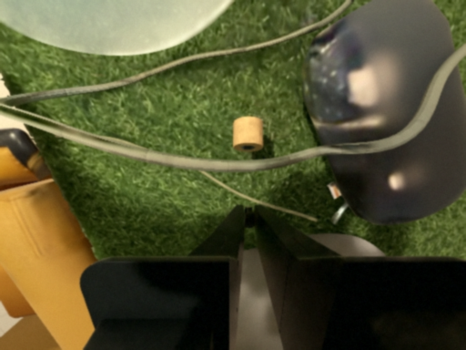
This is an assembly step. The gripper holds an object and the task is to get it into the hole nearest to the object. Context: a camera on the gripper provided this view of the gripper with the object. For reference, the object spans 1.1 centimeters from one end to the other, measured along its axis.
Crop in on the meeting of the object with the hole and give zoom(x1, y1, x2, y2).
zoom(180, 100, 310, 230)
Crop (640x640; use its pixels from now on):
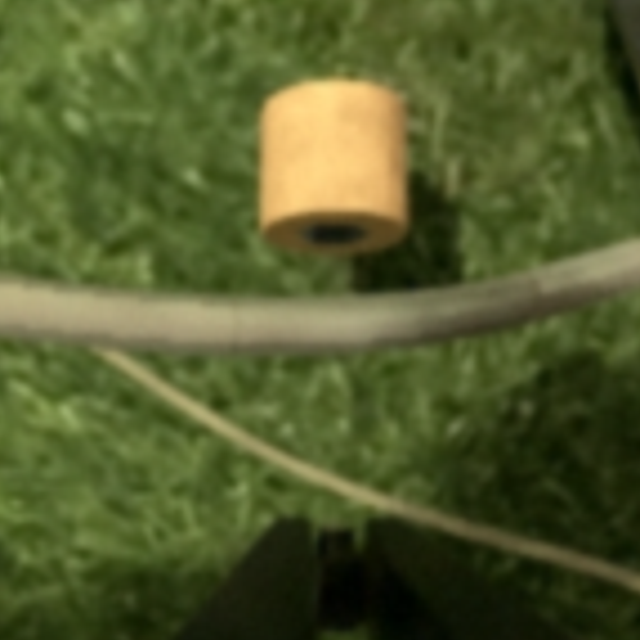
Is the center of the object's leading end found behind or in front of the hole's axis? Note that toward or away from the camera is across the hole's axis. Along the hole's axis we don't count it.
in front
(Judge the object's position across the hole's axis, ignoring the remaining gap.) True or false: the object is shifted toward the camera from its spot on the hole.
True
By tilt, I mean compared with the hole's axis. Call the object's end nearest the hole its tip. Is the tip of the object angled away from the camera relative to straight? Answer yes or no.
no
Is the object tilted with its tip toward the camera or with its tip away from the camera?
It's tilted 15.5° with its tip toward the camera.
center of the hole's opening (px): (333, 234)
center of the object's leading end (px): (336, 526)
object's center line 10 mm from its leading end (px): (335, 608)
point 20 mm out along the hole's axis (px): (333, 387)
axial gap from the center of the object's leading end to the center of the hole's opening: 37 mm
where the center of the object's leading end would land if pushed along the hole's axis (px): (336, 224)
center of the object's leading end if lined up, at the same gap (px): (333, 526)
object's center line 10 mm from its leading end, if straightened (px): (336, 613)
